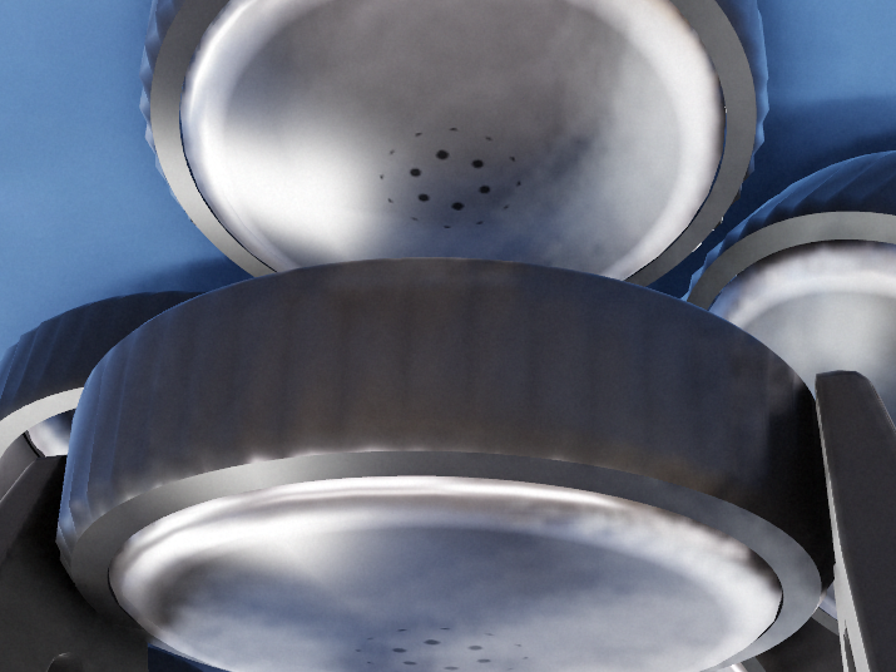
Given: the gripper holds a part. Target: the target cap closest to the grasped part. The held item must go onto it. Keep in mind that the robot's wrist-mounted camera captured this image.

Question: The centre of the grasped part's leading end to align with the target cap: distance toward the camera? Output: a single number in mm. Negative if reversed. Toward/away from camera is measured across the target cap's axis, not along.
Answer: 2.5
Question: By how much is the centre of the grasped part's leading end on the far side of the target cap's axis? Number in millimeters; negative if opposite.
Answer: 2.5
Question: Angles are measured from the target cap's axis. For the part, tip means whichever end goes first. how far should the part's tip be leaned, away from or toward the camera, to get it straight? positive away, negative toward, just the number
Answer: +8°
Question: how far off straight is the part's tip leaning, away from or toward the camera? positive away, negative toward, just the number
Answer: -8°
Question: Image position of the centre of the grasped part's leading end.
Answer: (448, 453)
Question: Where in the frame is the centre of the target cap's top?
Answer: (450, 182)
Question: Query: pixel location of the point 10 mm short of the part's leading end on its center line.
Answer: (444, 573)
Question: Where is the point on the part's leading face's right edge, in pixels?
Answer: (810, 465)
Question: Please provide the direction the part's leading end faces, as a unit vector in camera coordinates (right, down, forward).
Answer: [0.03, -0.88, 0.47]
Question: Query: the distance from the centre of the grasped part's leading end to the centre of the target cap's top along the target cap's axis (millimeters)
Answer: 27.3
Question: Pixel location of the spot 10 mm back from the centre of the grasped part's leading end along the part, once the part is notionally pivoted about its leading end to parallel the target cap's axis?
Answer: (444, 565)
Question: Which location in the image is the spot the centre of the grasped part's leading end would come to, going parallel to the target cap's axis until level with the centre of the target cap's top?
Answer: (456, 201)
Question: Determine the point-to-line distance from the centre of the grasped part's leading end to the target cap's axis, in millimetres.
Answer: 2.6
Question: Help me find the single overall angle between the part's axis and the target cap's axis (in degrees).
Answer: 8
